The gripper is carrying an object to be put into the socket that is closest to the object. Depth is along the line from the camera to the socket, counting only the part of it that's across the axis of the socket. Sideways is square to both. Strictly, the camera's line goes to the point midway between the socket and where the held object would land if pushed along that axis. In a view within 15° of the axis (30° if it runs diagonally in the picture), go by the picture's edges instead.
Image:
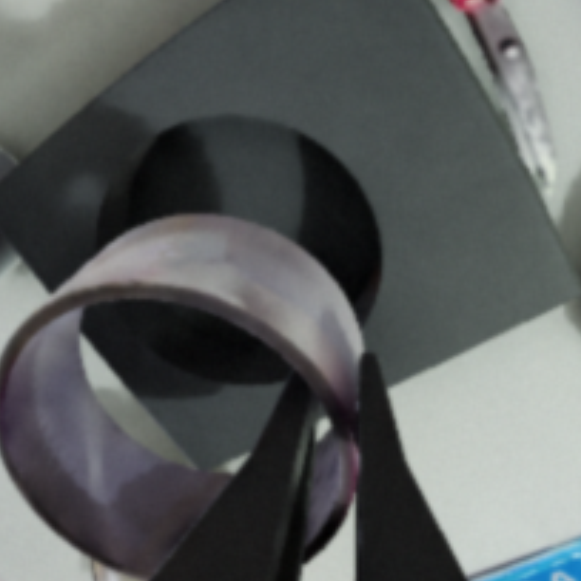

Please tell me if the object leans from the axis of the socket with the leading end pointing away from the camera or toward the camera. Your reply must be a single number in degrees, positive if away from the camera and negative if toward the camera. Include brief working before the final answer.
Leading end at (209, 361)
30 mm back along its center line: (179, 427)
If it were straight, that would be at (178, 430)
The difference has a component of 2.9 px toward the camera
At about 3.44 px/mm, that's 2.9 / 3.44 = 0.8 mm
Its rear end leans asin(0.8 / 30) = 2° that way, so its leading end points away from the camera
=> 2

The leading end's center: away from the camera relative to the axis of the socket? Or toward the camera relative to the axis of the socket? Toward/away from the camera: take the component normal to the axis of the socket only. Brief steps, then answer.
Leading end at (209, 361), socket at (233, 260)
Gap along the axis ≈ 22.3 mm
Pushed straight in, it lands at (227, 322)
Its miss has a component of 57.6 px away from the camera
Scale that way ≈ 3.15 px/mm
Offset = 57.6 / 3.15 = 18.3 mm
=> Away

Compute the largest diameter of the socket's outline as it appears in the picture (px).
291 px

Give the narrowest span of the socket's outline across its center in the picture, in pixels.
264 px

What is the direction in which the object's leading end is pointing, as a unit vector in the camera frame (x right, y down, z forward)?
[0.13, -0.49, 0.86]

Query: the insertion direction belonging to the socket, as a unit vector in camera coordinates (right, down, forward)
[0.14, -0.51, 0.85]

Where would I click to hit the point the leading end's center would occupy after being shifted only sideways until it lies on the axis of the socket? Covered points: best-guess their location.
(214, 294)

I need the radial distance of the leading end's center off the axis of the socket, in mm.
19.4 mm
